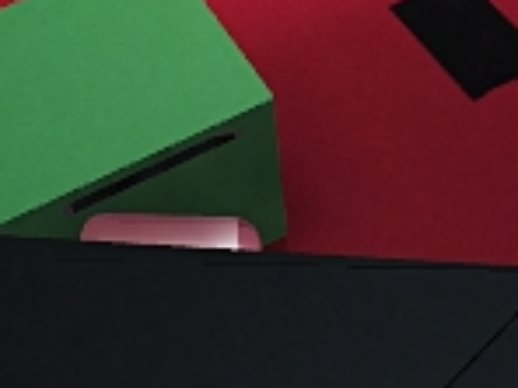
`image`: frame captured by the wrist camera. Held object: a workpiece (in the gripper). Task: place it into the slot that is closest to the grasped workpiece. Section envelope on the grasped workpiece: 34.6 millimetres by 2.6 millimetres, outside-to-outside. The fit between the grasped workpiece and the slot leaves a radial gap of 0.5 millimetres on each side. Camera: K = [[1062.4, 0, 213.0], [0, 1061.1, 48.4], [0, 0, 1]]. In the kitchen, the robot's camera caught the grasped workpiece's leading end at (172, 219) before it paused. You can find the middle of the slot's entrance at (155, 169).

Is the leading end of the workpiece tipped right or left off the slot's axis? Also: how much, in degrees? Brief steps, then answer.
Leading end at (172, 219)
10 mm back along its center line: (171, 261)
If it were straight, that would be at (194, 257)
The difference has a component of 21.7 px left
At about 5.29 px/mm, that's 21.7 / 5.29 = 4.1 mm
Its tail end leans asin(4.1 / 10) = 24° that way, so its leading end points right
So: Right, 24 degrees
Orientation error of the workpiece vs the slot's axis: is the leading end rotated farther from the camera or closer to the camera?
Farther
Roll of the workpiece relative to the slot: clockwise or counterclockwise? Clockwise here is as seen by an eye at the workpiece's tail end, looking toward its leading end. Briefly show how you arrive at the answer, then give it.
Across its leading end, its midline runs from (91, 217) to (252, 221)
Matched to the slot, that would run from (93, 226) to (252, 212)
So it's rolled about 11° clockwise
So: Clockwise
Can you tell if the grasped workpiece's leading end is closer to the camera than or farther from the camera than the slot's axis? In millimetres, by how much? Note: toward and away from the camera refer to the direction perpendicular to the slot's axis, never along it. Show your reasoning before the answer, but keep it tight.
Leading end at (172, 219), slot at (155, 169)
Gap along the axis ≈ 7.6 mm
Pushed straight in, it lands at (156, 191)
Its miss has a component of 19.6 px farther from the camera
Scale that way ≈ 2.93 px/mm
Offset = 19.6 / 2.93 = 6.7 mm
So: Farther, 6.7 mm
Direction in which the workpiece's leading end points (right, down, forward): [-0.01, -0.69, 0.73]
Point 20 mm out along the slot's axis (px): (199, 245)
